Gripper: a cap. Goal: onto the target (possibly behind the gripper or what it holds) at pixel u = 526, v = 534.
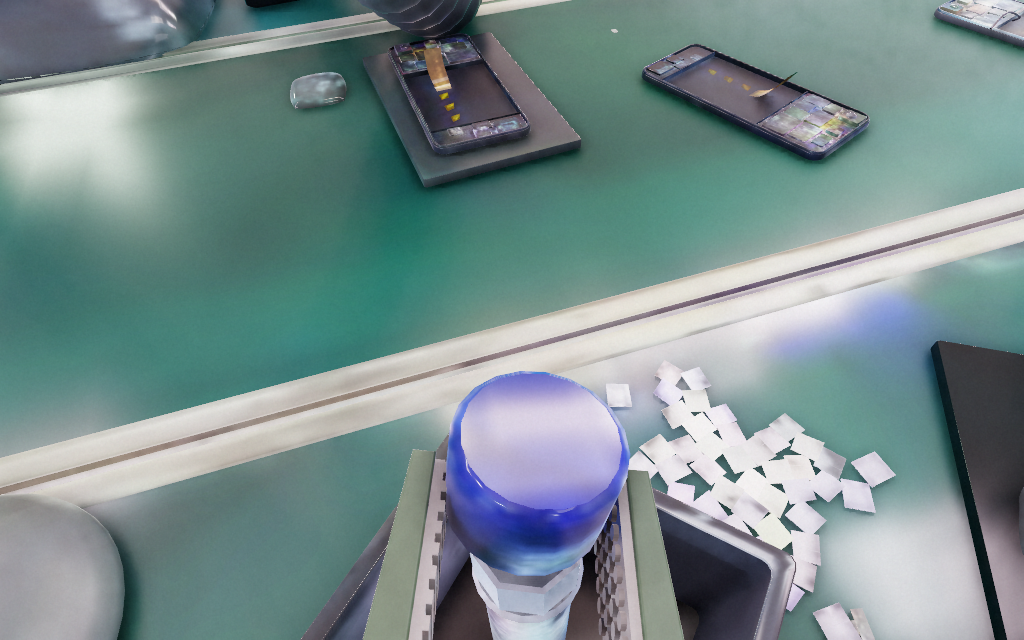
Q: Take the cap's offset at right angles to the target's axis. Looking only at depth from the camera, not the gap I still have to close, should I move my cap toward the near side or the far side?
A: Toward the far side.
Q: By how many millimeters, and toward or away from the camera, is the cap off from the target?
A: 1.9 mm toward the camera.
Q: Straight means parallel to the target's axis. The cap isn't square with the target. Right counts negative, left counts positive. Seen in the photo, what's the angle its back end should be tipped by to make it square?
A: 9°
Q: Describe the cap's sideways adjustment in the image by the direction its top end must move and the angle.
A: Left, 9°
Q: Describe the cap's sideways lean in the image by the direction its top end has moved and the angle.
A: Right, 9°
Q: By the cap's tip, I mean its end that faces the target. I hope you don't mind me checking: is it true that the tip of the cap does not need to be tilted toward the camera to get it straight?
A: Yes
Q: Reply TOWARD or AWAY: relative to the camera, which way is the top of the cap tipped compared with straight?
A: AWAY
